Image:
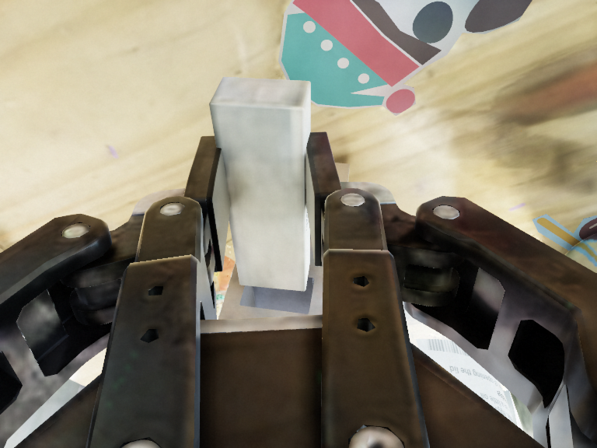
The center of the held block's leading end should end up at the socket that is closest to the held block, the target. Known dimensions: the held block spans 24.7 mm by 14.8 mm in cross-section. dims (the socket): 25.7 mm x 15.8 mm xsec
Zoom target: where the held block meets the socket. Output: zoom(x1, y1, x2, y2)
zoom(140, 60, 440, 360)
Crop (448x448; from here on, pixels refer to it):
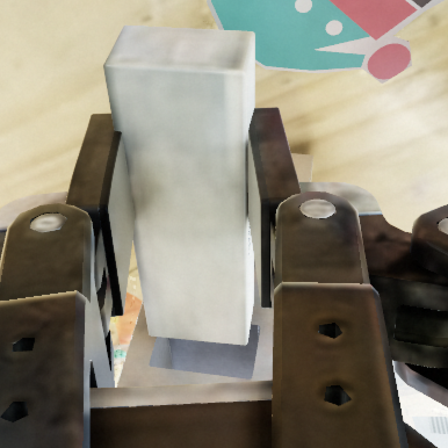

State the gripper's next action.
Swing the held block's rear end 4° towards the camera, pivoting on its leading end. Move the held block 6 mm towards the camera. Then guide it straight in.

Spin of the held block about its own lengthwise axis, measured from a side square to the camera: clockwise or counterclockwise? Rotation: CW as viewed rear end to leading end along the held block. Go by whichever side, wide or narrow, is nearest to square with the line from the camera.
clockwise

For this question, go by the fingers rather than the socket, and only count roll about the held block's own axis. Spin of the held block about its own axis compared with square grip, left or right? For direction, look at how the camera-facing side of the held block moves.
left

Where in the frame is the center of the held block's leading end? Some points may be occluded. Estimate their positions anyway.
[202, 318]

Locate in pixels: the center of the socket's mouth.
[205, 345]

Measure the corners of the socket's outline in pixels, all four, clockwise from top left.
[163, 313], [261, 325], [252, 379], [148, 366]

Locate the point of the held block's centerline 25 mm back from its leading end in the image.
[197, 248]

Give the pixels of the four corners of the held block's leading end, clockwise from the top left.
[160, 292], [254, 300], [247, 346], [148, 336]

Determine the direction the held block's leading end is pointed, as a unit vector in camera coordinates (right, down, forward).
[0.01, 0.71, 0.71]

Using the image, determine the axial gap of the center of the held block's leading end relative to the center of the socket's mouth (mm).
3

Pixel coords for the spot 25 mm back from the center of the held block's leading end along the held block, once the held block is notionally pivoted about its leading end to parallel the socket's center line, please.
[195, 254]

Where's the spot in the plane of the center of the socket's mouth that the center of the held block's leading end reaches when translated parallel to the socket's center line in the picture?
[203, 325]

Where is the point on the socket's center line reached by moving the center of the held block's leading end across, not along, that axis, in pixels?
[205, 338]
